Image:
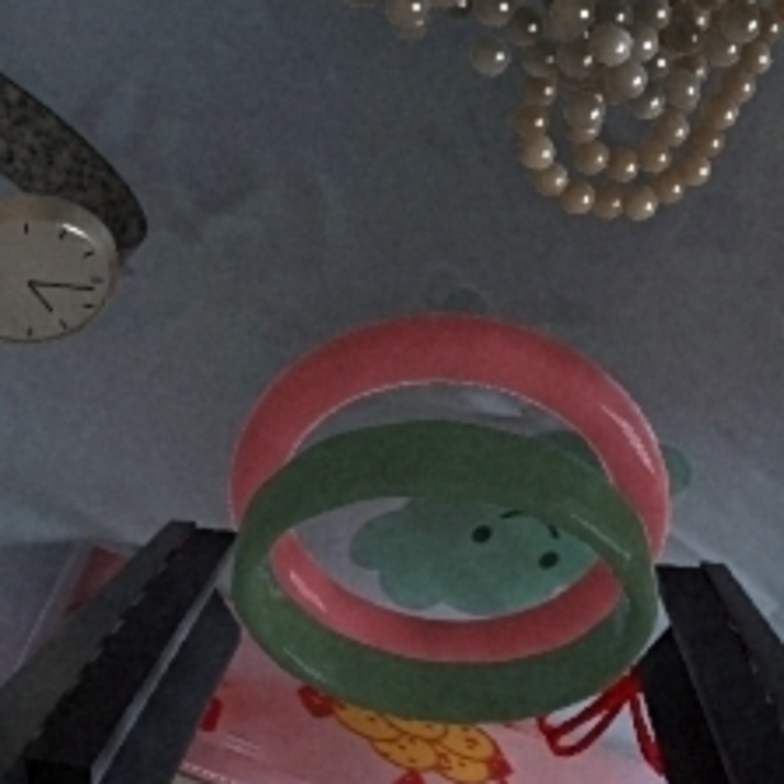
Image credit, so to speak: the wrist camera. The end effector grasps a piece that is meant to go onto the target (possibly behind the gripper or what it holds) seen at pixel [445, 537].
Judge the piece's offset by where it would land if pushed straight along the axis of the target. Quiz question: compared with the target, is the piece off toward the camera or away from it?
Toward it

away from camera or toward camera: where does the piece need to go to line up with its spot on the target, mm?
away from camera, 10.5 mm

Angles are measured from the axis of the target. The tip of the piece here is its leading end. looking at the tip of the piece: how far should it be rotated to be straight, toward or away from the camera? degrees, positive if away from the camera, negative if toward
+9.9°

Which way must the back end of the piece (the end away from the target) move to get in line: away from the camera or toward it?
Toward it

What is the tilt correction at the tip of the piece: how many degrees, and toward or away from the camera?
9.9° away from the camera
